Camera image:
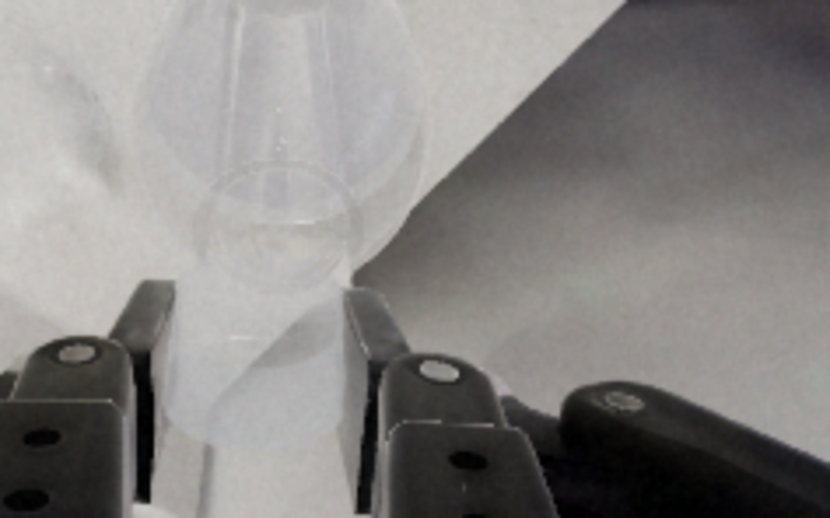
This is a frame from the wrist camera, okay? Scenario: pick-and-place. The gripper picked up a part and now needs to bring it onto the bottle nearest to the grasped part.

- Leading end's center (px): [257, 313]
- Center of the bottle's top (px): [278, 240]
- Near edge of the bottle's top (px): [281, 161]
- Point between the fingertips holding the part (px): [256, 334]
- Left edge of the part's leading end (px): [168, 309]
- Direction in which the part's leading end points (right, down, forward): [0.04, -0.71, 0.70]
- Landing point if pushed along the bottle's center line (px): [261, 237]
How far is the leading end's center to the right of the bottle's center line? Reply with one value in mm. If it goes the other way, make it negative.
-3.2
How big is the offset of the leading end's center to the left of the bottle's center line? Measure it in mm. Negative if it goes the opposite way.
3.2
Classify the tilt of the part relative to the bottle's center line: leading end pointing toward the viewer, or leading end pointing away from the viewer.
Toward
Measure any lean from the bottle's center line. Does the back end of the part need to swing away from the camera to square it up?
No
